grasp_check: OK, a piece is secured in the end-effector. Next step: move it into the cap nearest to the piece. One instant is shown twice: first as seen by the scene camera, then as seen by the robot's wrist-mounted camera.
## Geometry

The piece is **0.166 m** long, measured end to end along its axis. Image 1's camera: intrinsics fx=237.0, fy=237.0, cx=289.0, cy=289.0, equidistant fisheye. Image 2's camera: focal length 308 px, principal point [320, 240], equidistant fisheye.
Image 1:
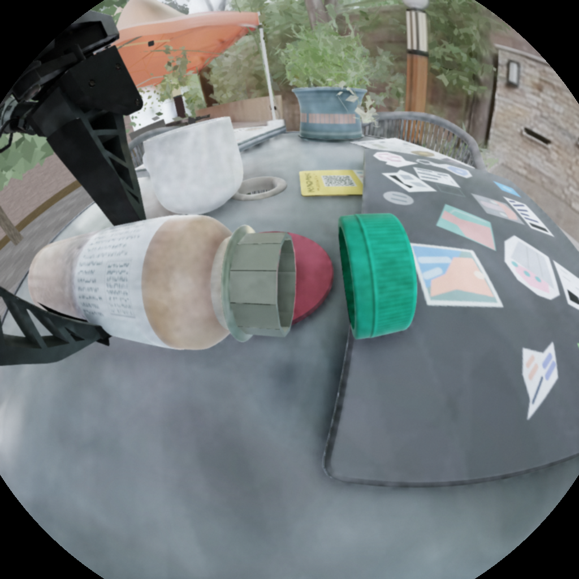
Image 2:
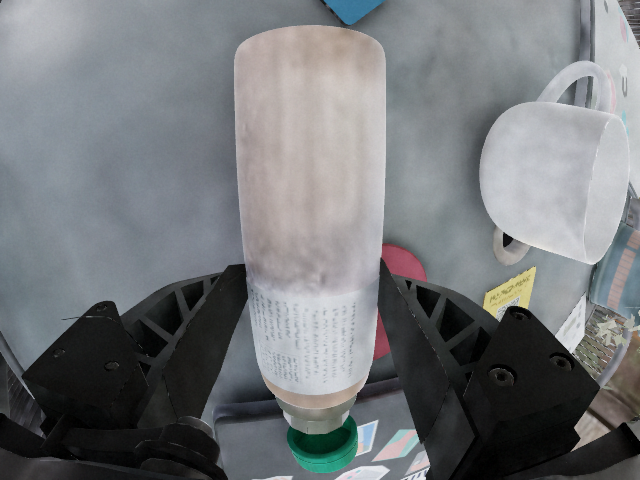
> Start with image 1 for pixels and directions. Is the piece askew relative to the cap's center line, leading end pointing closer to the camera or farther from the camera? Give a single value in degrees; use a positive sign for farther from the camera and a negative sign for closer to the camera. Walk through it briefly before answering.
Leading end at [288, 284]
50 mm back along its center line: [168, 282]
If it were straight, that would be at [168, 301]
The difference has a component of 1.1 px farther from the camera
At about 1.46 px/mm, that's 1.1 / 1.46 = 0.8 mm
Its rear end leans asin(0.8 / 50) = 1° that way, so its leading end points closer to the camera
Answer: -1
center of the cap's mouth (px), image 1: [346, 278]
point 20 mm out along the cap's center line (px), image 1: [287, 285]
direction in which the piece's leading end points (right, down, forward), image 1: [0.98, 0.03, -0.18]
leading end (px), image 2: [316, 409]
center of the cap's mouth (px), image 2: [321, 431]
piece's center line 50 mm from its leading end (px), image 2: [314, 336]
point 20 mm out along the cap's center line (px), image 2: [315, 408]
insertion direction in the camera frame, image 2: [0.16, 0.95, 0.25]
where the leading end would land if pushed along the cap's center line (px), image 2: [321, 431]
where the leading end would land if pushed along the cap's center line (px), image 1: [346, 276]
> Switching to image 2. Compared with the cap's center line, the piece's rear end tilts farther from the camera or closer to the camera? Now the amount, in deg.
closer, 5 degrees
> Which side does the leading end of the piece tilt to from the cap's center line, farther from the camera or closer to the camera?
farther
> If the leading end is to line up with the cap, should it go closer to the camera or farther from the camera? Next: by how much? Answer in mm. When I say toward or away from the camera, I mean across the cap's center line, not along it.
farther, 0.3 mm
